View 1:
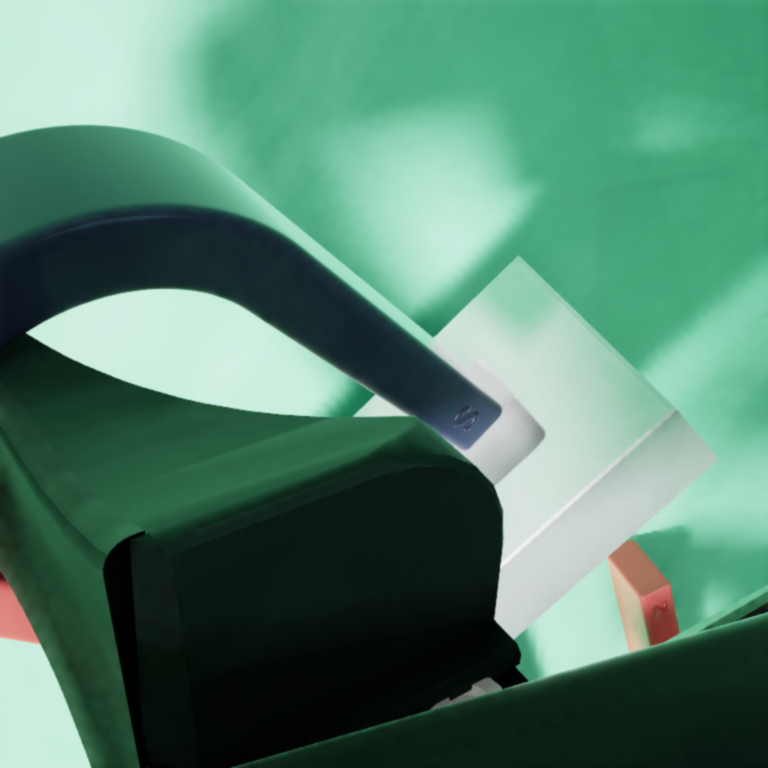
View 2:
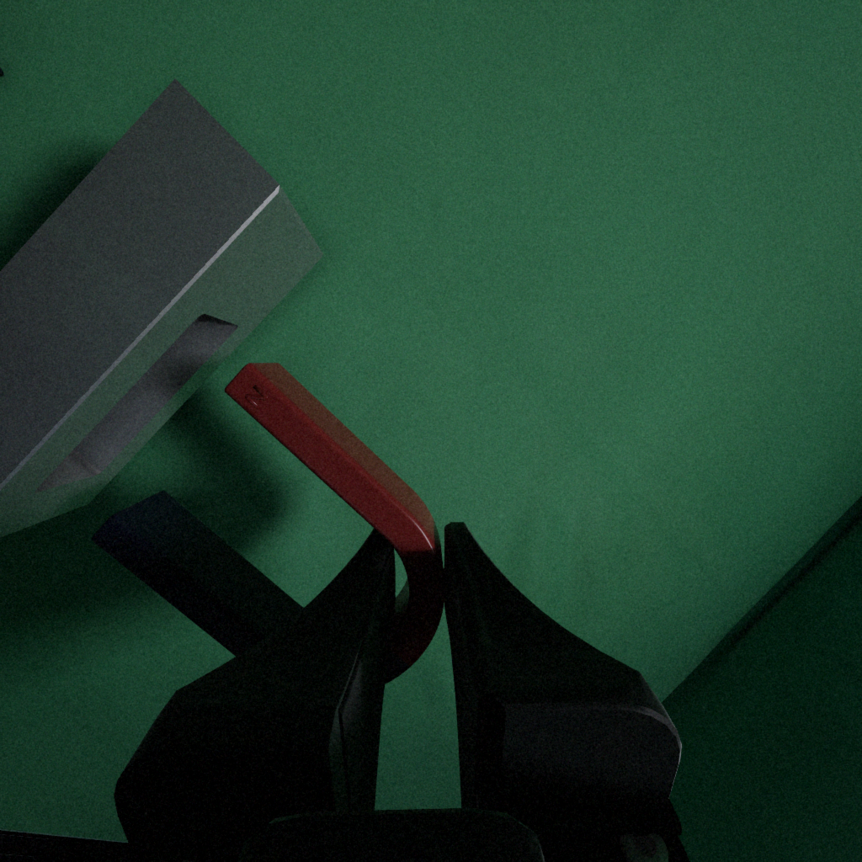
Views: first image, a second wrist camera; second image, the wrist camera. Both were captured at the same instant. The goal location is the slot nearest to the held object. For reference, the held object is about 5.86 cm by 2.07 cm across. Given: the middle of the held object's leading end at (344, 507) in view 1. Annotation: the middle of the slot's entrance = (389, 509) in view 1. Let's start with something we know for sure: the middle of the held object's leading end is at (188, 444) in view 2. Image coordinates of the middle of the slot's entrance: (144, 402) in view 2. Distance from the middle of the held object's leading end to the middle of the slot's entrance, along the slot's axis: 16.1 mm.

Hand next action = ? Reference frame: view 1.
Turn the held object 3.9° clockwise, as seen from its tail end. Shift the held object 2.8 mm up in the image and 2.9 mm away from the camera. Then slide it straight in.
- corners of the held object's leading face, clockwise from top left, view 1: (433, 337), (509, 412), (250, 683), (199, 589)
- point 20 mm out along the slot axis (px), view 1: (324, 478)
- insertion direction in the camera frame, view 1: [0.52, 0.35, 0.78]
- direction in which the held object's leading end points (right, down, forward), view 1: [0.52, 0.36, 0.77]
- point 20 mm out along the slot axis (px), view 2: (205, 455)
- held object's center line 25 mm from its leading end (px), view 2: (263, 509)
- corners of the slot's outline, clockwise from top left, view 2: (201, 312), (239, 326), (99, 474), (31, 494)
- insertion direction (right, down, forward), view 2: [-0.71, -0.69, -0.13]
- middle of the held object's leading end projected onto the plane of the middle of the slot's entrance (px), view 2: (137, 399)
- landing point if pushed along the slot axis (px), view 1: (395, 530)
